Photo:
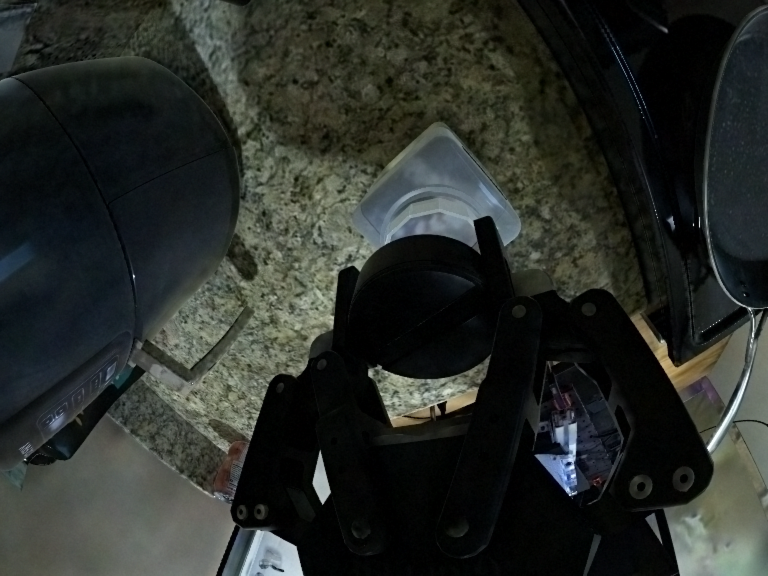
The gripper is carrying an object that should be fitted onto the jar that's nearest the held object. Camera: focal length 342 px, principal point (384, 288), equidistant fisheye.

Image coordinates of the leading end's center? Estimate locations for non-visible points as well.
(426, 294)
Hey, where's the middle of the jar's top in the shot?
(437, 263)
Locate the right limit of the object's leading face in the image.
(495, 296)
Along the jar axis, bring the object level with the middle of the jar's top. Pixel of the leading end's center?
(427, 272)
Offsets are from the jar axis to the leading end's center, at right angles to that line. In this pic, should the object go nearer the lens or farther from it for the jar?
Nearer
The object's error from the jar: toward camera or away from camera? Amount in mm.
Away from camera, 4.7 mm.
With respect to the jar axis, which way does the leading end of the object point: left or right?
left
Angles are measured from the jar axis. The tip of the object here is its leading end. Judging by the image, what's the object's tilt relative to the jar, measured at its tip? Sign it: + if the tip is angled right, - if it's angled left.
-1.6°
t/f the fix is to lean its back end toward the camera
true
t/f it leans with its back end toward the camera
false
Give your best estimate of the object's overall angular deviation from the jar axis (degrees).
6.9 degrees
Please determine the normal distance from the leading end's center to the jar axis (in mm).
6.1 mm
